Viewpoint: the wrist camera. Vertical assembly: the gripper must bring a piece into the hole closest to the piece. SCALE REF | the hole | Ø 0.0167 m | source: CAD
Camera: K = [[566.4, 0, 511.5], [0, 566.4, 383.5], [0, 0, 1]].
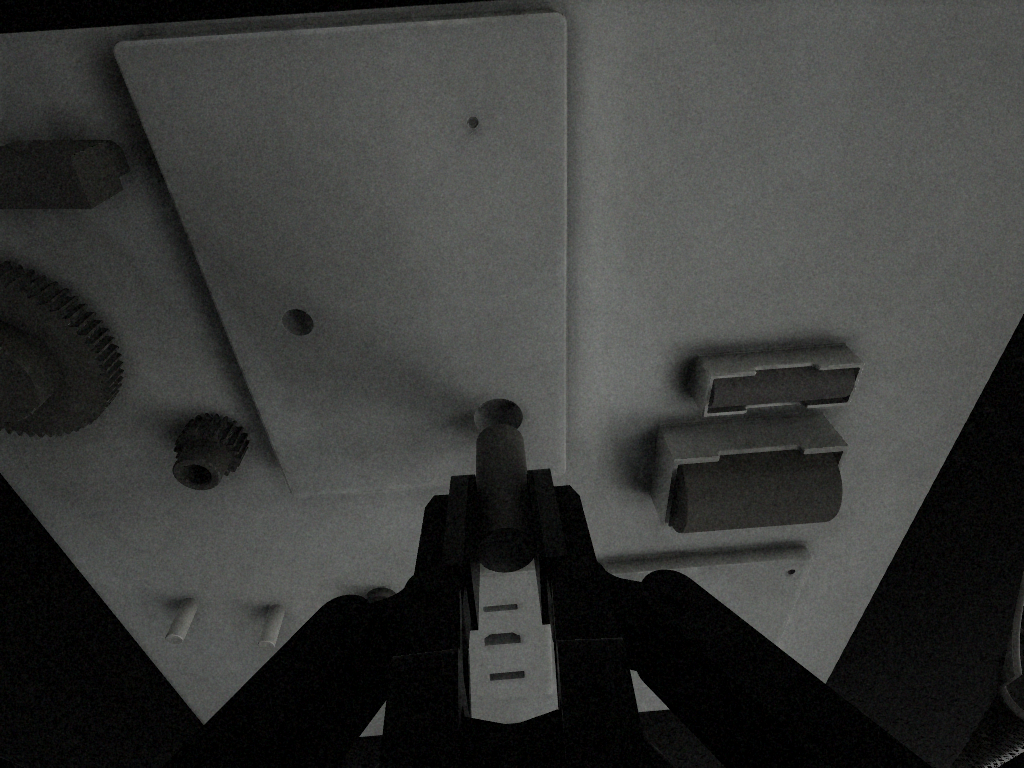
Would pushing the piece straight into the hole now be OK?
Not yet. Swing the piece's rear end 6 degrees further from the camera, pivoting on its leading end. Shift the piece 1.8 mm nearer to the camera. Then guide it straight in.

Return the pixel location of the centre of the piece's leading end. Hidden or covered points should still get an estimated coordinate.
[500, 443]

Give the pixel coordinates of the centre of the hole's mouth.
[498, 418]

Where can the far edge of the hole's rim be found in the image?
[499, 436]

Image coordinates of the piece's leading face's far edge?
[501, 462]

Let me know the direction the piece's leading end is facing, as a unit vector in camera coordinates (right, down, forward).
[-0.05, -0.49, 0.87]

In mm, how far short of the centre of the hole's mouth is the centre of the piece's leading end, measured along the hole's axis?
11.1 mm

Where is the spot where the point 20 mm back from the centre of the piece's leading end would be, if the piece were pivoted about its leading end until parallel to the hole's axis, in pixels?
[502, 486]

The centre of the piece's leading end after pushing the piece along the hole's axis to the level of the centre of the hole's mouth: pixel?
[498, 422]
